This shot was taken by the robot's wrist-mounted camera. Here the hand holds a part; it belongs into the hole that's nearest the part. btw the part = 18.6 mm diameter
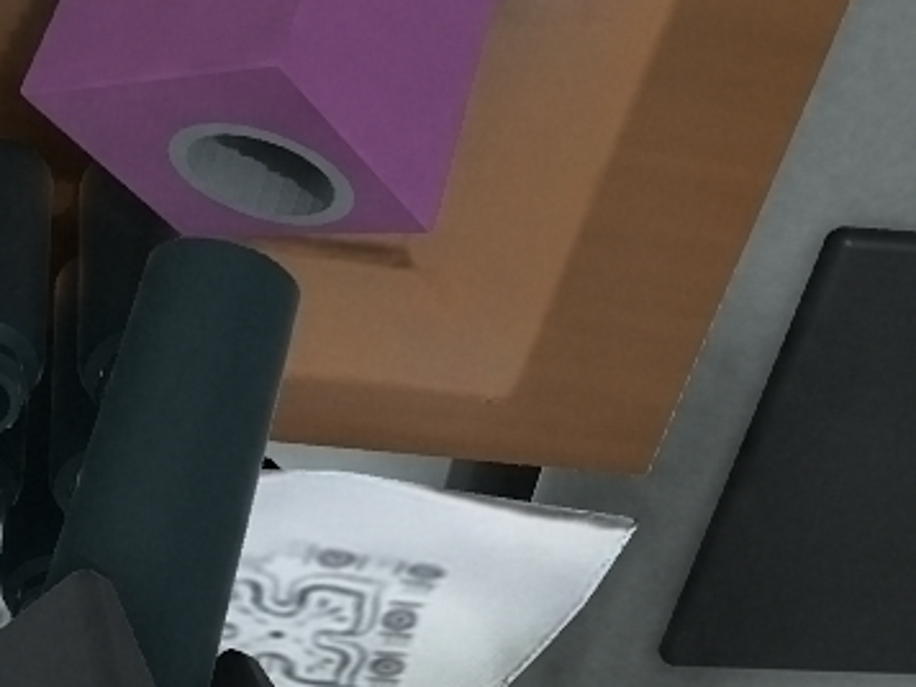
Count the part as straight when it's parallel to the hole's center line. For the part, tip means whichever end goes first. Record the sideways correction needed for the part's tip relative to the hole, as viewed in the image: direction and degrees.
Right, 3°
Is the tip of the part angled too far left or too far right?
Too far left
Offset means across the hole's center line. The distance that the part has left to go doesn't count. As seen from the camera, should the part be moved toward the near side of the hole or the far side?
far
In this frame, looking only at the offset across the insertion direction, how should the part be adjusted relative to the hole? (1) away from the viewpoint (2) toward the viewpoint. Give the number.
1
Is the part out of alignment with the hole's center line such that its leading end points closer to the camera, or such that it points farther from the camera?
Farther
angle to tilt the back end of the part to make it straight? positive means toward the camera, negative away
-8°
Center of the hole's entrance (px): [259, 176]
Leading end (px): [224, 276]
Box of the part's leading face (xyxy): [148, 231, 302, 317]
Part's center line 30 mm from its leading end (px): [158, 515]
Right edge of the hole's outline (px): [334, 201]
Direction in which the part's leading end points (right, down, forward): [0.26, -0.80, 0.54]
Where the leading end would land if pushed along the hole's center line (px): [261, 167]
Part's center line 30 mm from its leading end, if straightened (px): [141, 519]
